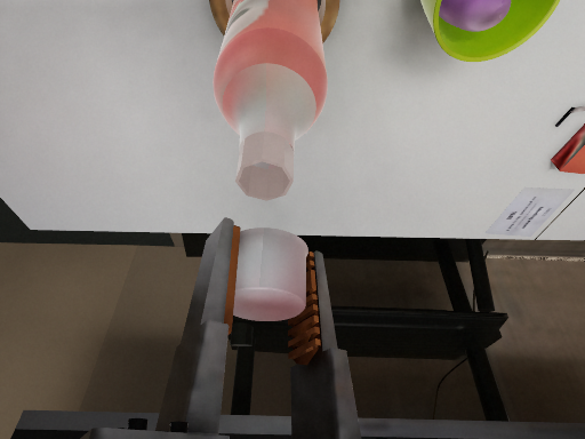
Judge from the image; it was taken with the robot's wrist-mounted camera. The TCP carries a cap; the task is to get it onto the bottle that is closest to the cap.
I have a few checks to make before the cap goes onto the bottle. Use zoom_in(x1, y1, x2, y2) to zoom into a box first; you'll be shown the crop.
zoom_in(130, 80, 350, 300)
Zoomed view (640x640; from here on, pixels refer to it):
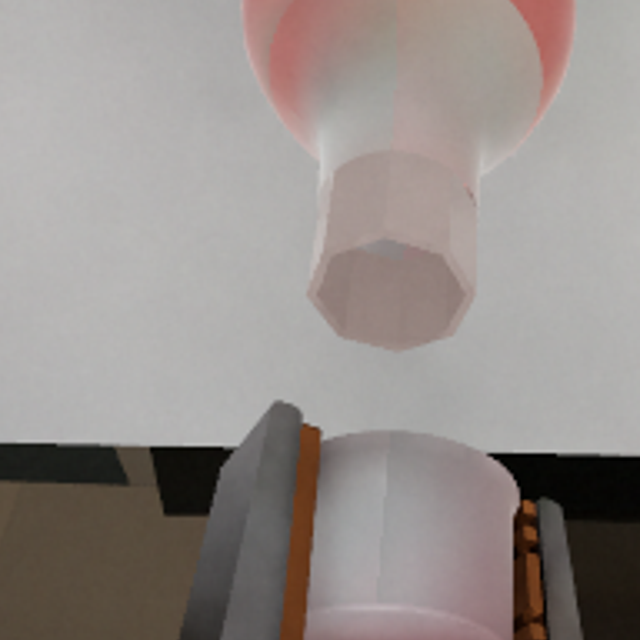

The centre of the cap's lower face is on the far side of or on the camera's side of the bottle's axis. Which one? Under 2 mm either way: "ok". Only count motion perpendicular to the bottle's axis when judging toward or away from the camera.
Far side

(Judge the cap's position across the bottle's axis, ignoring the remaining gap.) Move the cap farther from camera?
No

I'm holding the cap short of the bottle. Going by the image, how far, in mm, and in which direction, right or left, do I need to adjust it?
3 mm, left

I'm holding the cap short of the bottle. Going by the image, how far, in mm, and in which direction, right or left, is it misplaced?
3 mm, right

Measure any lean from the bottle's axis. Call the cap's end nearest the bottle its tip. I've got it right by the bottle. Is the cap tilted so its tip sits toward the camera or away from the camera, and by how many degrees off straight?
Tip toward the camera, 4°

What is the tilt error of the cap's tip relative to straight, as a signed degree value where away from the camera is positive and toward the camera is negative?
-4°

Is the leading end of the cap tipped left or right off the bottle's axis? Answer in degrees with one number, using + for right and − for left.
0

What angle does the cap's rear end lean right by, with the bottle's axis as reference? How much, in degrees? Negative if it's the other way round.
0

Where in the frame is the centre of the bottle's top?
(391, 295)

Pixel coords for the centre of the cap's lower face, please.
(398, 498)

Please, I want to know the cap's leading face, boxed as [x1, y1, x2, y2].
[276, 430, 519, 554]

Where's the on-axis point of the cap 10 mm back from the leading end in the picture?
(393, 567)

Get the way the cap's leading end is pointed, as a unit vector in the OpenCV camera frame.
[0.02, -0.81, 0.58]

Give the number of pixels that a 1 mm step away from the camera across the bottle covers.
4.9

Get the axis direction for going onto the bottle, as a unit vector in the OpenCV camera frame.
[0.01, -0.77, 0.63]

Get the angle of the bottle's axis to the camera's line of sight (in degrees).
45

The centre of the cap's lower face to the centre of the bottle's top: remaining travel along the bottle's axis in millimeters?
30 mm

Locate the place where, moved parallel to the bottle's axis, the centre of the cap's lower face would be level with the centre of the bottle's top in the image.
(409, 329)

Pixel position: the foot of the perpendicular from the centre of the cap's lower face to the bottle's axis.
(376, 466)
